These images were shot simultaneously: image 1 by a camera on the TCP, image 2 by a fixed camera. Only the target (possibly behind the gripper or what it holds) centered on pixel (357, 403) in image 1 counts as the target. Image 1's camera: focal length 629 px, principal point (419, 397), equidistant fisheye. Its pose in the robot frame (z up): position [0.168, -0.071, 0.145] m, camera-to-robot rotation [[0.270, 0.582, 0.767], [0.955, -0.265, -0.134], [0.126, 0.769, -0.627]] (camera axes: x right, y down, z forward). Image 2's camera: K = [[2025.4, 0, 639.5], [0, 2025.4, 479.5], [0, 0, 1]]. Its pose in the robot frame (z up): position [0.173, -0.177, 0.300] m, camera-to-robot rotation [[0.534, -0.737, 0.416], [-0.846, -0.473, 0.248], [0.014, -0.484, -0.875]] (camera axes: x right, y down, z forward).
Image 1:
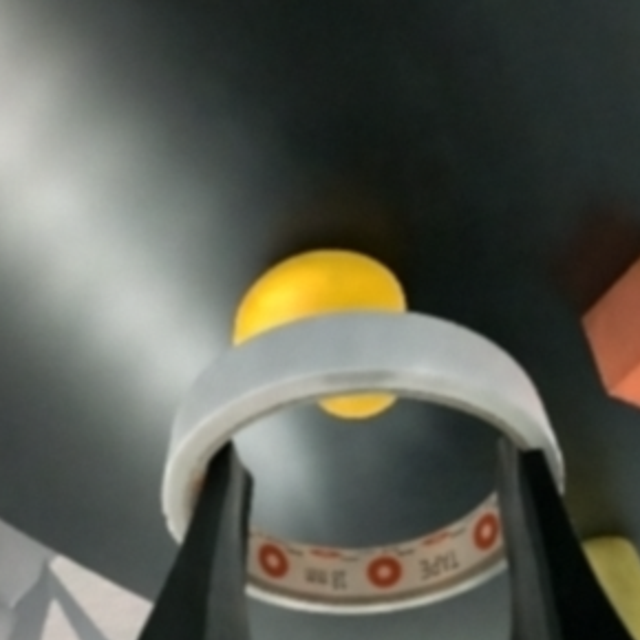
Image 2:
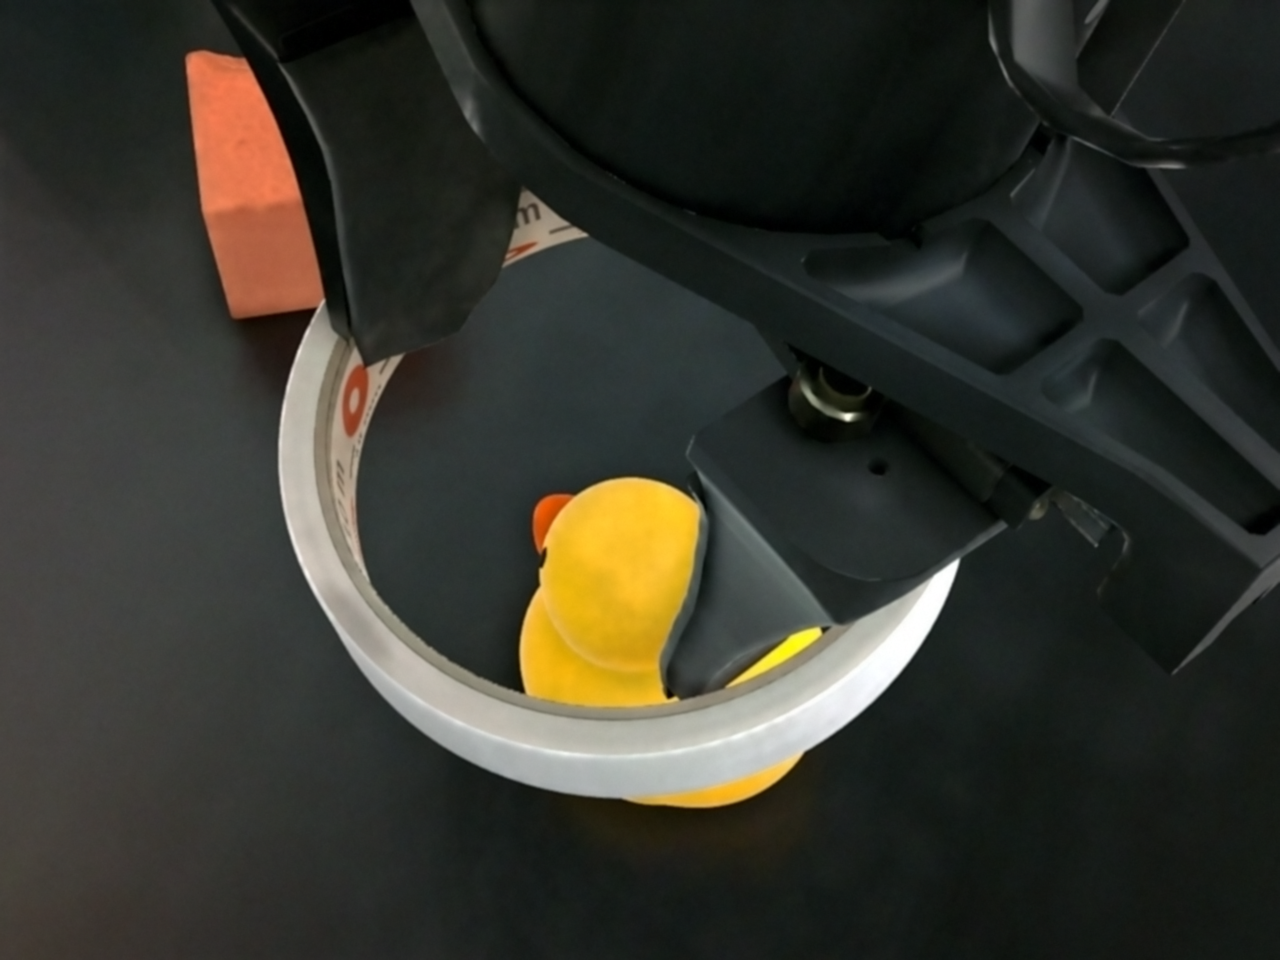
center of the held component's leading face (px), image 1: (361, 460)
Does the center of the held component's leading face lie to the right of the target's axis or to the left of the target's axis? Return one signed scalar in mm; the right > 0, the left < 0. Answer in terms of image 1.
-0.2
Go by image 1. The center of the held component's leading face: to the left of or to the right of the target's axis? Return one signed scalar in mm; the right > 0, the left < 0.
-0.2
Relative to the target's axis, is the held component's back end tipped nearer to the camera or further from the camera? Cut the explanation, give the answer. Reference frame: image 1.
nearer
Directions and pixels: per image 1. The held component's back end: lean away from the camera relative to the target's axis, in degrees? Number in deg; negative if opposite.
-7
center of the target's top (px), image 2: (634, 533)
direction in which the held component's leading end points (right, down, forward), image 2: [0.08, 0.42, 0.91]
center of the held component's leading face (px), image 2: (634, 475)
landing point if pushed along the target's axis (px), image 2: (633, 536)
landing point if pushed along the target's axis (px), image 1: (356, 402)
